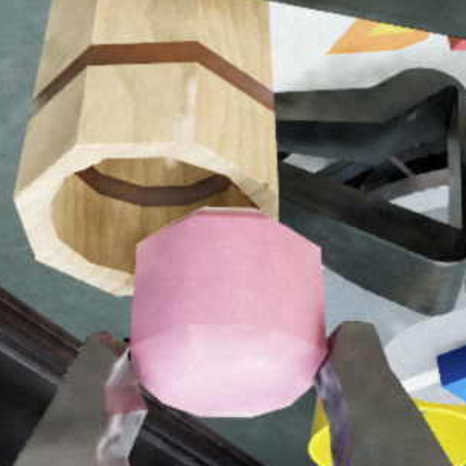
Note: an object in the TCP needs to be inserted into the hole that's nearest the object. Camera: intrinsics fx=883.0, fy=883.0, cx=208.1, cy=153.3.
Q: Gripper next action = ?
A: Tilt the object's tail end 6 degrees closer to the camera, pivoting on its leading end. Shift the object 12.4 mm left and 6.7 mm farther from the camera. Then slide it straight in.
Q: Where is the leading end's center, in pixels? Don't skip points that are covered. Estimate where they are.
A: (227, 237)
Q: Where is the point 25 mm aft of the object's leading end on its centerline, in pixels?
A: (226, 395)
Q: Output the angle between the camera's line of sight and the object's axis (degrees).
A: 60 degrees
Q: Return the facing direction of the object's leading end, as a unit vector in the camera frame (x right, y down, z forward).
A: [0.02, -0.82, 0.58]
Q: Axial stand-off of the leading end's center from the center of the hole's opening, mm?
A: 6.3 mm
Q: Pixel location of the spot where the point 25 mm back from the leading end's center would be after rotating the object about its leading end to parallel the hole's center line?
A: (228, 387)
